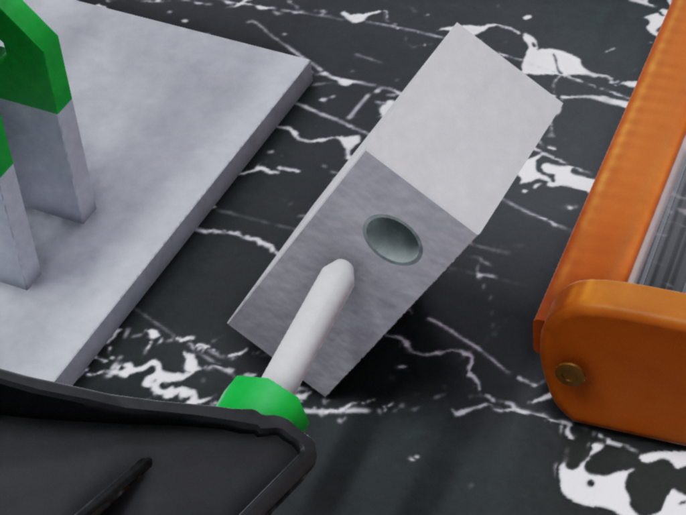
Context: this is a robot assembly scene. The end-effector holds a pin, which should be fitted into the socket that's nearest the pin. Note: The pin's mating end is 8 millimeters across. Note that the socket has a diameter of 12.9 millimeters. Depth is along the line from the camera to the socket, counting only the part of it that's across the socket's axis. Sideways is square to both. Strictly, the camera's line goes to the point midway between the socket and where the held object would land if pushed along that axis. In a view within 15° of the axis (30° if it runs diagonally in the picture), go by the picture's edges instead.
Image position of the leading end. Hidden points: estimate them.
x=344, y=265
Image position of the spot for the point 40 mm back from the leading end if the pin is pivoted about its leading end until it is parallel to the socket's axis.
x=258, y=389
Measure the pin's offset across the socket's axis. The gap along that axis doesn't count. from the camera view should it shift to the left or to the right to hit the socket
to the right
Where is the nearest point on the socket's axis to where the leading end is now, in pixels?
x=379, y=259
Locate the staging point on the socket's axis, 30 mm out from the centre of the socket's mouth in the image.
x=330, y=330
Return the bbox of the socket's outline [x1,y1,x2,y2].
[366, 217, 419, 262]
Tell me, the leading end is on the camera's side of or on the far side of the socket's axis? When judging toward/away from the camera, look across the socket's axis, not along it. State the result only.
Far side
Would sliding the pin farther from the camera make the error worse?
Yes
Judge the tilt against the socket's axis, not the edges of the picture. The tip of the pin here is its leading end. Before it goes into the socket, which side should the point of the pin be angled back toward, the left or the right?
It should be angled back toward the right.
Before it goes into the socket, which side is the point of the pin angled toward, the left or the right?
It's angled toward the left.
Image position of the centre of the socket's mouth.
x=392, y=240
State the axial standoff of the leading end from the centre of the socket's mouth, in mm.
6 mm
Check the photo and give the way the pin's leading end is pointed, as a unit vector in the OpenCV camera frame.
[0.38, -0.68, 0.62]
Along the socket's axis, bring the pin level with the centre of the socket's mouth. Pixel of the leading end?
x=357, y=247
